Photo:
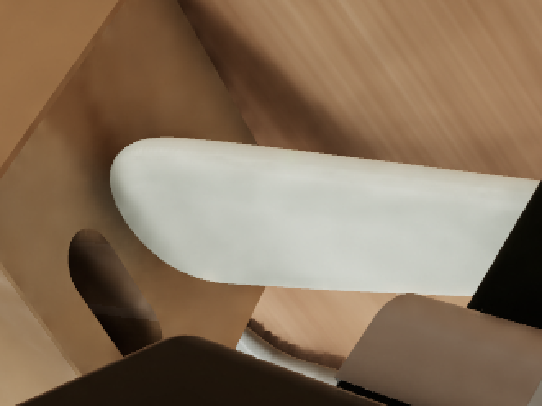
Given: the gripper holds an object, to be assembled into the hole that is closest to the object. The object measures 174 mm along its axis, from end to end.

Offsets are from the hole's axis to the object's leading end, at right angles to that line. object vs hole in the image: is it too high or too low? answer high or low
high
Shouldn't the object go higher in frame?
No
